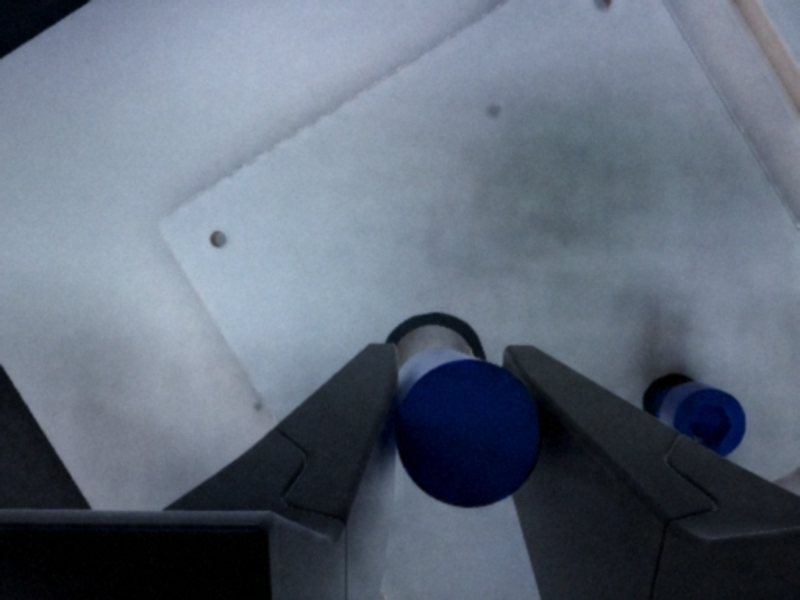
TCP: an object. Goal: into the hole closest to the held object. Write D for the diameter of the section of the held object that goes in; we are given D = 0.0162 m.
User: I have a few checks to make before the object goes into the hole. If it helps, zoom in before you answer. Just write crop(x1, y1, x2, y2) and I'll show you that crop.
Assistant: crop(280, 260, 540, 520)
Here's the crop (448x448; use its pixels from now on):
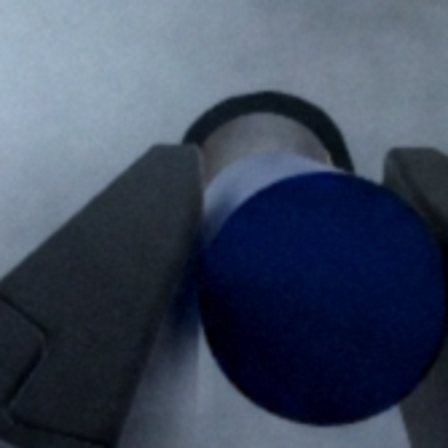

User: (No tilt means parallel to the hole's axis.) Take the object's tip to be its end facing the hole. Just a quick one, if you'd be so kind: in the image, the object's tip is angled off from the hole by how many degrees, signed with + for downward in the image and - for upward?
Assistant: +5°

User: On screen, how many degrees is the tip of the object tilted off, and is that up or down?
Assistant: 5°, down

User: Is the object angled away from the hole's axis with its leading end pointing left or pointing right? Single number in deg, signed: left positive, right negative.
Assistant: 2

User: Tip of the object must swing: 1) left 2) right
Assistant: 2

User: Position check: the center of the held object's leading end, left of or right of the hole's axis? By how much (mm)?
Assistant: 0.8 mm right

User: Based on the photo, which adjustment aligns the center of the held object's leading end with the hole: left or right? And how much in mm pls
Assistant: 0.8 mm left

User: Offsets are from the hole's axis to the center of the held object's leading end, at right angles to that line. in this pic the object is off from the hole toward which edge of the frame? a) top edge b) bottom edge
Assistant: b

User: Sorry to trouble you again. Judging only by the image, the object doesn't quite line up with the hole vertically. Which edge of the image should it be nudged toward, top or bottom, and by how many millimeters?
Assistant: Top, 1.8 mm
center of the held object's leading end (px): (273, 229)
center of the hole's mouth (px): (262, 185)
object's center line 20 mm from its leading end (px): (288, 249)
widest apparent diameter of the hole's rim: 145 px
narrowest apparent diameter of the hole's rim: 142 px
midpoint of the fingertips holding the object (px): (272, 204)
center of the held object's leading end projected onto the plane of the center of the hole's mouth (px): (269, 200)
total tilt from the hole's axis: 6°
